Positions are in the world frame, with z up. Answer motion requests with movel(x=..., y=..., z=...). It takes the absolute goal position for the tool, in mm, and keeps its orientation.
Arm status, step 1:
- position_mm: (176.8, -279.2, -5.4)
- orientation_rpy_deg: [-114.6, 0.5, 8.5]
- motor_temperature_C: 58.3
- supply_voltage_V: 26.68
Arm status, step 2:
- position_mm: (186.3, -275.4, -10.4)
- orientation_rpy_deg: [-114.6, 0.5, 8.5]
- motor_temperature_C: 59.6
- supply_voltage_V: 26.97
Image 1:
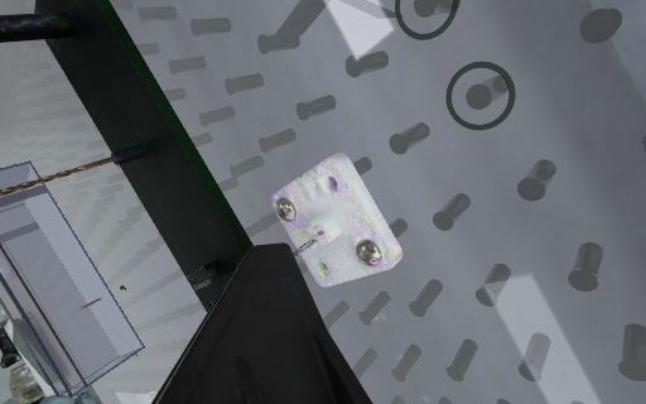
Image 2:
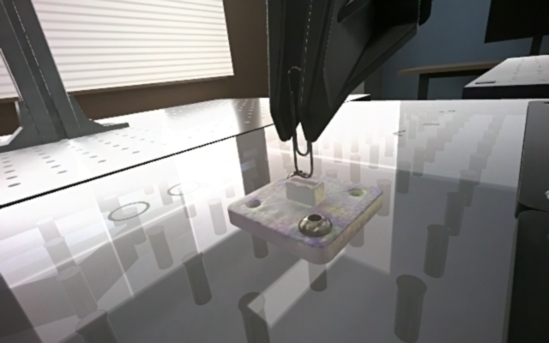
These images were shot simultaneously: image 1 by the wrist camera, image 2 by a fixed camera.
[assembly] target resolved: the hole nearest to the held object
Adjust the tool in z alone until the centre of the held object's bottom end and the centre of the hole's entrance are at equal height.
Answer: movel(x=186.3, y=-275.4, z=-11.3)

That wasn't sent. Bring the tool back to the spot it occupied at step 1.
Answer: movel(x=176.8, y=-279.2, z=-5.4)
